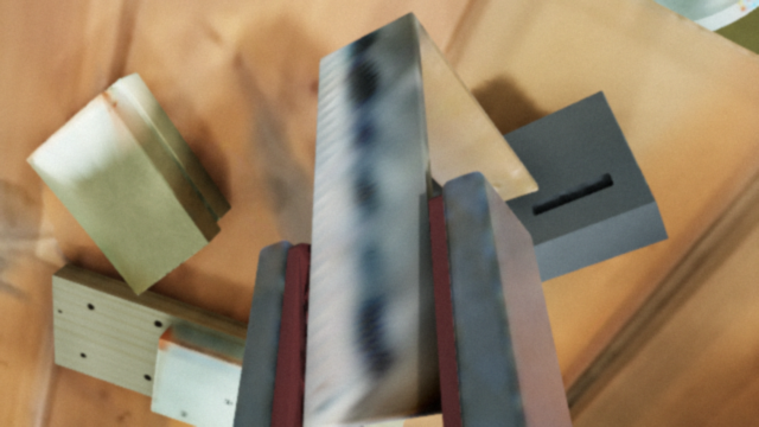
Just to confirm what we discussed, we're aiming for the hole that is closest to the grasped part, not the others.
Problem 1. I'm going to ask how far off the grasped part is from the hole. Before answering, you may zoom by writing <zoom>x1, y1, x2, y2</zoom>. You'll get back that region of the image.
<zoom>380, 20, 730, 370</zoom>
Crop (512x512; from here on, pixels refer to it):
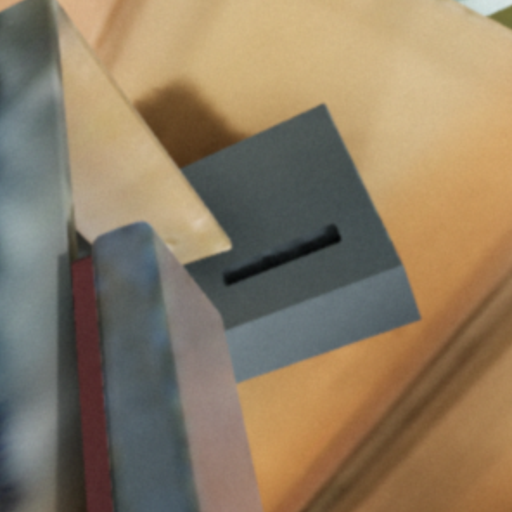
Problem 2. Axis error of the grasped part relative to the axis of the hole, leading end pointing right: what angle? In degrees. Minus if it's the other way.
1.0
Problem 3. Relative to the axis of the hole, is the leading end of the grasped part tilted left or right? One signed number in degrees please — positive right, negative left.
1.0
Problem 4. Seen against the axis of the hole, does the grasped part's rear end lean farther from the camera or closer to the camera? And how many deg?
0.5° farther
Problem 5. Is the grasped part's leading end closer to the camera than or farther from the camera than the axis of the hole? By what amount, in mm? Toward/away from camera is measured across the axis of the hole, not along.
5.8 mm farther
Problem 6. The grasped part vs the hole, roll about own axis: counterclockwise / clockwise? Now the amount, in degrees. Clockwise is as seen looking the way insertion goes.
6.0° clockwise
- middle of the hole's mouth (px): [278, 255]
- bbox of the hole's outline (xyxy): [219, 222, 342, 287]
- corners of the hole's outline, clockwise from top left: [219, 269], [334, 222], [342, 241], [225, 287]
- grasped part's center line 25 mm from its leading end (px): [116, 185]
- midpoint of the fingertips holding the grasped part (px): [18, 330]
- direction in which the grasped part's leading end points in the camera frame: [0.53, 0.44, 0.73]
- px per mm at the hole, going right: 6.2
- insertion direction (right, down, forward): [0.51, 0.44, 0.74]
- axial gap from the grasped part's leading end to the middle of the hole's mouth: 5.9 mm
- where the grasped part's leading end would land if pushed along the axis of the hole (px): [190, 277]
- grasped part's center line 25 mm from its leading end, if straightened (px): [120, 185]
